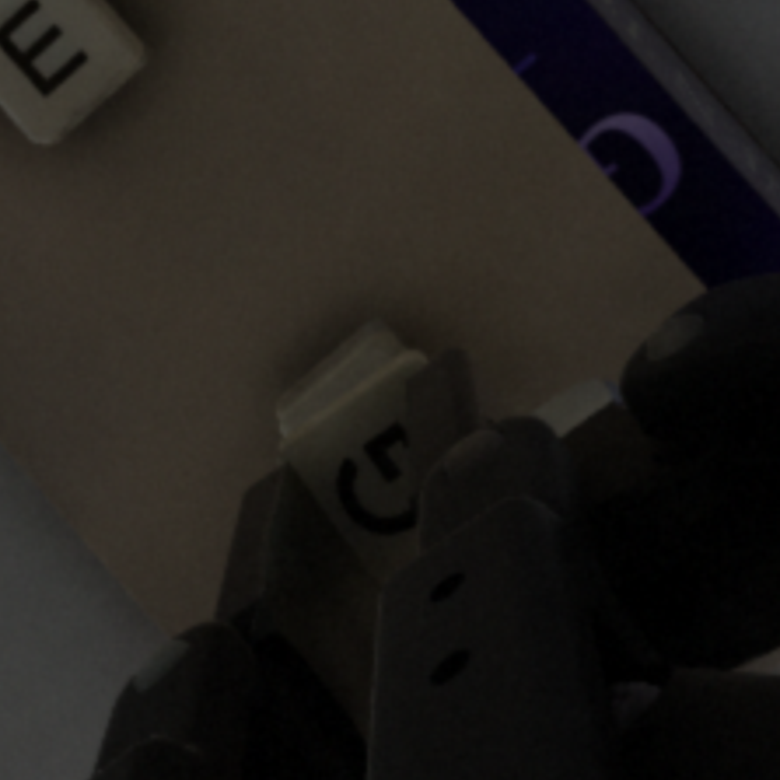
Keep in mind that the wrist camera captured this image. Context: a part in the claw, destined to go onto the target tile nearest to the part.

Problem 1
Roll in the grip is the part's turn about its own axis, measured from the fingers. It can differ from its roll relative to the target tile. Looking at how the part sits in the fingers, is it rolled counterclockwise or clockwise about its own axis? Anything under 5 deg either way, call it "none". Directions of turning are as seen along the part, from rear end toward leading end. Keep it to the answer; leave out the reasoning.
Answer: none
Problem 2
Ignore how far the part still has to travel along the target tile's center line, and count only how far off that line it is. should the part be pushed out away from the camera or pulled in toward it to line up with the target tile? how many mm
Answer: pushed out away from the camera, 9 mm
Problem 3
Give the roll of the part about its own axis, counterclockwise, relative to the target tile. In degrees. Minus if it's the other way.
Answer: -5.6
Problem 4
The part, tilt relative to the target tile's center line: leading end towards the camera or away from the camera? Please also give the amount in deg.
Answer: away, 1.3 deg
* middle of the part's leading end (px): x=395, y=463
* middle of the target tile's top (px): x=375, y=436
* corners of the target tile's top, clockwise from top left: x=272, y=427, x=382, y=334, x=479, y=445, x=368, y=537
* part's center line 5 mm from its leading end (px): x=396, y=480
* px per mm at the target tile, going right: 7.6
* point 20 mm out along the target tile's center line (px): x=364, y=496
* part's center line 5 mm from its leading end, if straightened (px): x=393, y=481
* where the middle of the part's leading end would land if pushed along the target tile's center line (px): x=408, y=370
